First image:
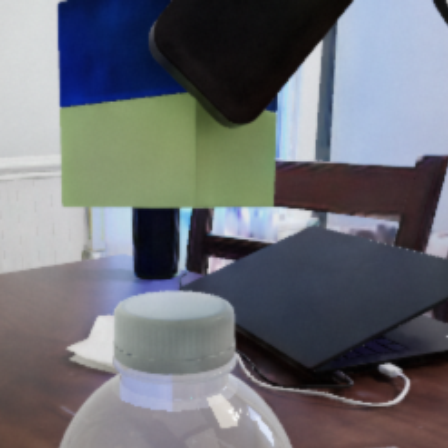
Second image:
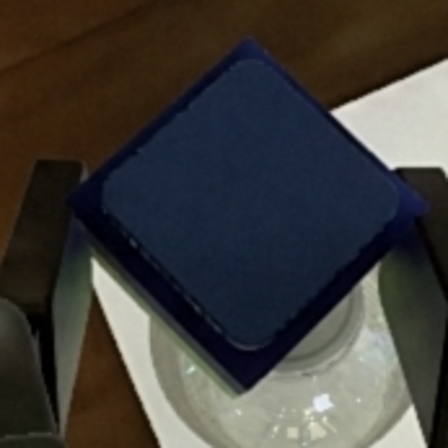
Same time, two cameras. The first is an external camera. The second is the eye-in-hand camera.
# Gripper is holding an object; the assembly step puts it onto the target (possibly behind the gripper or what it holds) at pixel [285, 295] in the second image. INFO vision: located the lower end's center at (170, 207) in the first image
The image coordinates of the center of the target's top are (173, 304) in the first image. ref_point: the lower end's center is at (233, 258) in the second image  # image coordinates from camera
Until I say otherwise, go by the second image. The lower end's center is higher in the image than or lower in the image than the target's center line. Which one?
higher
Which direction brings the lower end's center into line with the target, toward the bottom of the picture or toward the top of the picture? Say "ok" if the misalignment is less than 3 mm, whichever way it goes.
ok
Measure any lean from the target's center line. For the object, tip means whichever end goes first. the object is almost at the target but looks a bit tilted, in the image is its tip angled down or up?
its tip is angled up.
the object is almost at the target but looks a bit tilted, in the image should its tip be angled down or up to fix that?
its tip should be angled down.
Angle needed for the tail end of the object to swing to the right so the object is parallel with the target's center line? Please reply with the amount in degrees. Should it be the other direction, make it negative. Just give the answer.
-7
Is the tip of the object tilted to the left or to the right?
The tip is tilted to the left.
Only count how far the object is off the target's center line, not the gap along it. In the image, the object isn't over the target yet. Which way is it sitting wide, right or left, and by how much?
Left, 7 mm
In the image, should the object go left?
No
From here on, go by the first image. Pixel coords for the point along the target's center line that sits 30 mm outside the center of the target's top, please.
(173, 170)
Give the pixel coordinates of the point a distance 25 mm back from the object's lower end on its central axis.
(171, 79)
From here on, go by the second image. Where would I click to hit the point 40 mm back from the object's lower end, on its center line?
(249, 203)
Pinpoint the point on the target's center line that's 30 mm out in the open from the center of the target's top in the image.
(280, 262)
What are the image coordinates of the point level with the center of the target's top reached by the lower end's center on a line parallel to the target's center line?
(242, 284)
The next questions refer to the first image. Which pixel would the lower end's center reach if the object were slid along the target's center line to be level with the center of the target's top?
(171, 314)
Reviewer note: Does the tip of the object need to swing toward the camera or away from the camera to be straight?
The tip needs to swing 7° away from the camera.
